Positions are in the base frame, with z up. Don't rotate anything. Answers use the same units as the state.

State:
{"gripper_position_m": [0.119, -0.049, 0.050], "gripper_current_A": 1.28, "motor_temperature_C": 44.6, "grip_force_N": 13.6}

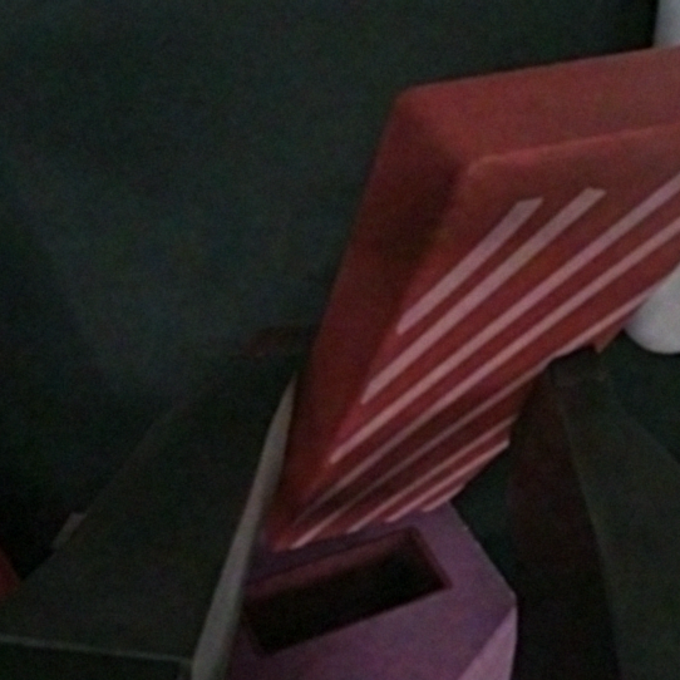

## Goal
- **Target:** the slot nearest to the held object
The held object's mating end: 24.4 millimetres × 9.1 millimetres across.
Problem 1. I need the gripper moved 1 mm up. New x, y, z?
[0.119, -0.049, 0.051]
